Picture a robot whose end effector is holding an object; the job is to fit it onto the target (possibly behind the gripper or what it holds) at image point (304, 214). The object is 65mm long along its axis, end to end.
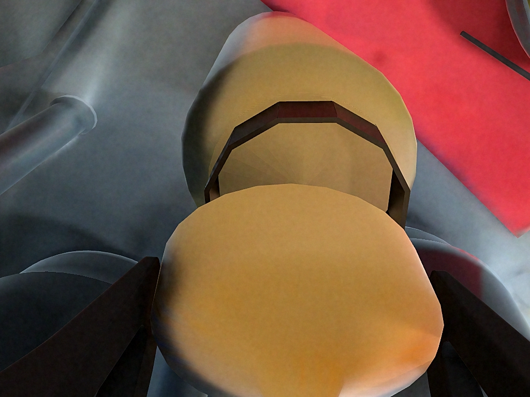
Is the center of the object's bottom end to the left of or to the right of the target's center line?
Left
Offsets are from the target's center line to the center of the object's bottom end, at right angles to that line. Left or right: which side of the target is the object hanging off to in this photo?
left
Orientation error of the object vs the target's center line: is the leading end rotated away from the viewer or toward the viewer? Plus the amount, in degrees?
11° toward
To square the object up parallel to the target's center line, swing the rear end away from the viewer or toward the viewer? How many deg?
11° toward
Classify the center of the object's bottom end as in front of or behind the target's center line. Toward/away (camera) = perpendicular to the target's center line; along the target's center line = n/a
Behind
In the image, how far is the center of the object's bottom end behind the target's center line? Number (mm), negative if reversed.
8.7
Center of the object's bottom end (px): (289, 284)
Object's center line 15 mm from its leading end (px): (290, 339)
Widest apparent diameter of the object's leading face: 257 px
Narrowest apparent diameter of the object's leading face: 168 px
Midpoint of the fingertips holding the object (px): (292, 280)
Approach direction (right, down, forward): [0.06, -0.47, 0.88]
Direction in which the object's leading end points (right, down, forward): [0.03, -0.63, 0.77]
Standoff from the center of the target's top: 18.4 mm
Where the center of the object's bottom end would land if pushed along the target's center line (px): (289, 241)
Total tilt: 11°
